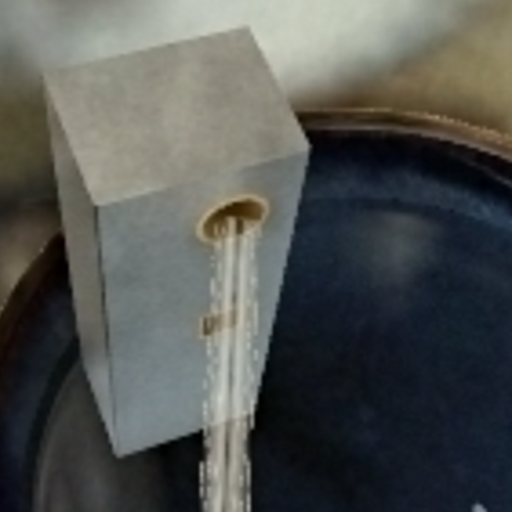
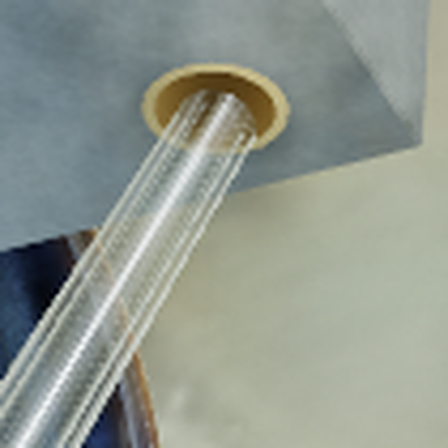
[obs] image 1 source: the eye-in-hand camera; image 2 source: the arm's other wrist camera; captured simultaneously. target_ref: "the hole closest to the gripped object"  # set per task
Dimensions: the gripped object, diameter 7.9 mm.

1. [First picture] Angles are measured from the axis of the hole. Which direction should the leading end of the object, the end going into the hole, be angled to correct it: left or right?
left

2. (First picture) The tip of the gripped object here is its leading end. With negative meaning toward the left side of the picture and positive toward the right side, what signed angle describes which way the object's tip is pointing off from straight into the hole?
+23°

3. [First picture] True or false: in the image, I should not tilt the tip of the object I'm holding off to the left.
False

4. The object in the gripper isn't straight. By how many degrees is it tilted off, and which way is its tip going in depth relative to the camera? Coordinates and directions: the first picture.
6°, tip away from the camera

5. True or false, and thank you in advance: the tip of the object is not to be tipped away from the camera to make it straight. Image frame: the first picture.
True
